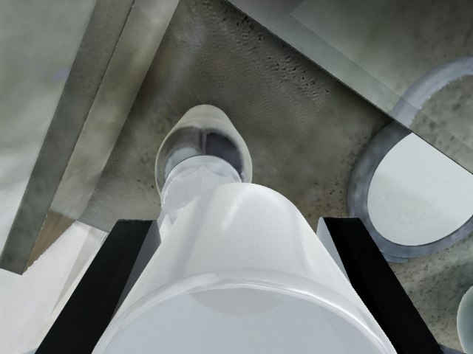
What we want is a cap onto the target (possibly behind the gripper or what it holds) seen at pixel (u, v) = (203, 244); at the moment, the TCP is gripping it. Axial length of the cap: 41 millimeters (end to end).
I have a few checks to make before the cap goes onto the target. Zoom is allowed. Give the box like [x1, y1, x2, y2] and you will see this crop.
[60, 64, 350, 354]
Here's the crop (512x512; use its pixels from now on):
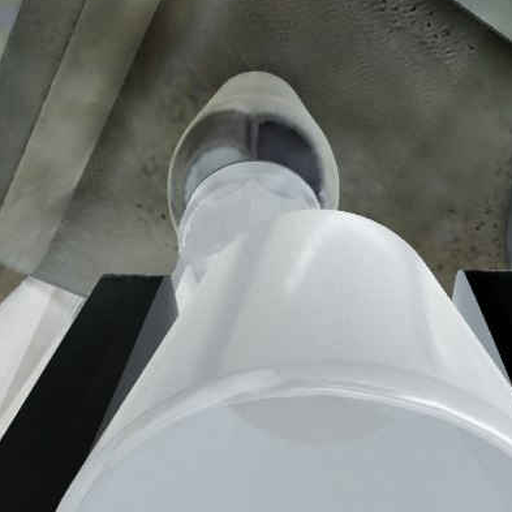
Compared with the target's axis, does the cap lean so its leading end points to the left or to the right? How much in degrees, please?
6° right
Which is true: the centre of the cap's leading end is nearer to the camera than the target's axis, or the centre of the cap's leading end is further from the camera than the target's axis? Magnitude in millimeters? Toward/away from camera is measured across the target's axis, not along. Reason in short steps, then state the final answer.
Leading end at (318, 334), target at (252, 317)
Gap along the axis ≈ 9.8 mm
Pushed straight on, it lands at (311, 298)
Its miss has a component of 13.2 px nearer to the camera
Scale that way ≈ 5.46 px/mm
Offset = 13.2 / 5.46 = 2.4 mm
Answer: 2.4 mm nearer
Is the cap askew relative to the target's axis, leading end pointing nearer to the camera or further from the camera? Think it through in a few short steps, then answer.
If it were straight, the cap would be seen about 35° from end-on
It's seen about 25° from end-on
Its tail end leans 35 - 25 = 10° nearer to the camera, so its leading end points further from the camera
Answer: further
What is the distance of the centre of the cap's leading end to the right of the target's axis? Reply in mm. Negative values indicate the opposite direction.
9.5
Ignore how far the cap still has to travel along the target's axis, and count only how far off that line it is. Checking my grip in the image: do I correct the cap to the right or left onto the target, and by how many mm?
Left, 9.5 mm
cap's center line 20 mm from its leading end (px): (319, 423)
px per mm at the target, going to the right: 6.3
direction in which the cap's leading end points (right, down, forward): [0.01, -0.15, 0.99]
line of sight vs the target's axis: 33°
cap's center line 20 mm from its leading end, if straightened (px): (341, 452)
